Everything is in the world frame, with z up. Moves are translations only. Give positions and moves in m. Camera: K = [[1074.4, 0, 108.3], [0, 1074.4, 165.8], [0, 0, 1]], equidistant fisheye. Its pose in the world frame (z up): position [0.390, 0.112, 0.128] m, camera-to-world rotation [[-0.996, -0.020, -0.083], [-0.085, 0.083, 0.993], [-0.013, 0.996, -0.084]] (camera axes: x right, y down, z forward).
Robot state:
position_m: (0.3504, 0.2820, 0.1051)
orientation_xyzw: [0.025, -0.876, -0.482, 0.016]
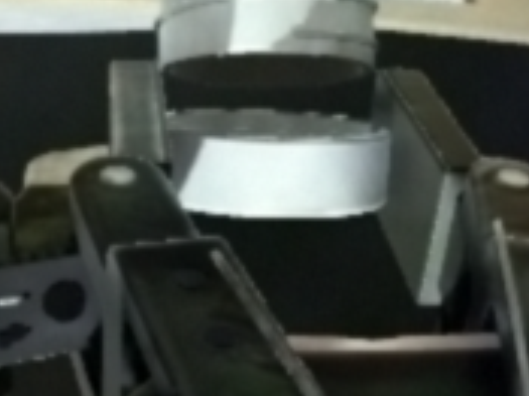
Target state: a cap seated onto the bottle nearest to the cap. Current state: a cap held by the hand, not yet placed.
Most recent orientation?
[0.025, -0.876, -0.482, 0.016]

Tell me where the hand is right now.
(0.3504, 0.2820, 0.1051)
